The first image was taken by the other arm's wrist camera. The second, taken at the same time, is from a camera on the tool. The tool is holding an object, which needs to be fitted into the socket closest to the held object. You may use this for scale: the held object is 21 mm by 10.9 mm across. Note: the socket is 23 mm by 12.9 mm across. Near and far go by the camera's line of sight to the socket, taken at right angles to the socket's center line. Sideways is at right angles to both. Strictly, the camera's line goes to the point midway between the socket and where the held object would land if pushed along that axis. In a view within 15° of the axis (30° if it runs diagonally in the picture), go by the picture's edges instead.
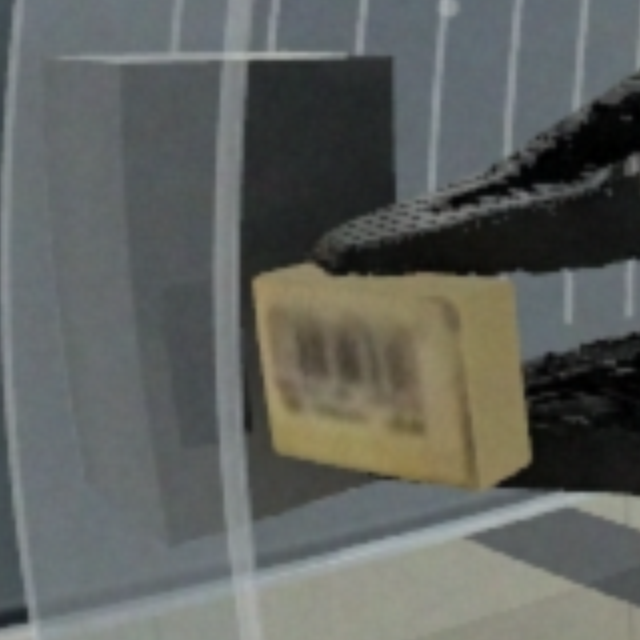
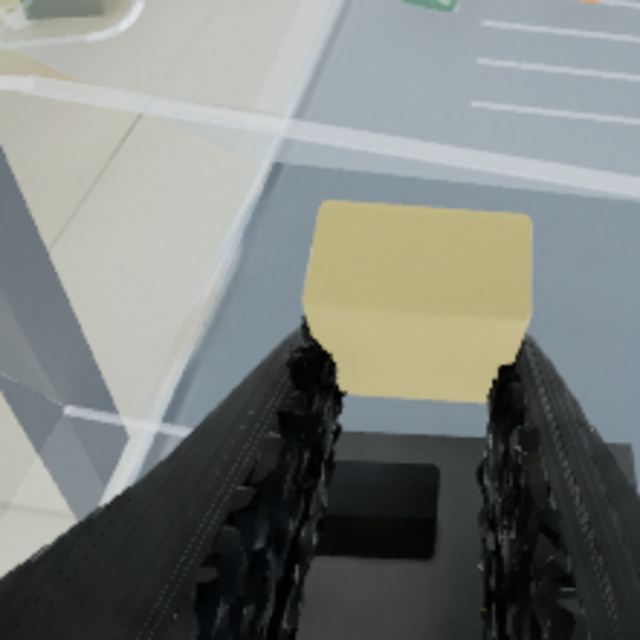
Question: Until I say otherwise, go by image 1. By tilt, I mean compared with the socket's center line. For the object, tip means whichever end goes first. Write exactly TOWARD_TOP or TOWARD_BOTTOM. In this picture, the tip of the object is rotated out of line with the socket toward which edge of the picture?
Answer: TOWARD_BOTTOM
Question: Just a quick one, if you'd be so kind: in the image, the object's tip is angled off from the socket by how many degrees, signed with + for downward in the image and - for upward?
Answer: +9°
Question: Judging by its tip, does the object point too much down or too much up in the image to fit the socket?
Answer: down
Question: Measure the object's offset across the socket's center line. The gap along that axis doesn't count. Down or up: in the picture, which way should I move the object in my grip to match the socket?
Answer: down
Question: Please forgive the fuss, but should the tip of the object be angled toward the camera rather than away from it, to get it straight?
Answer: No
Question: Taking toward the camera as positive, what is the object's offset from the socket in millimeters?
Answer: 8 mm
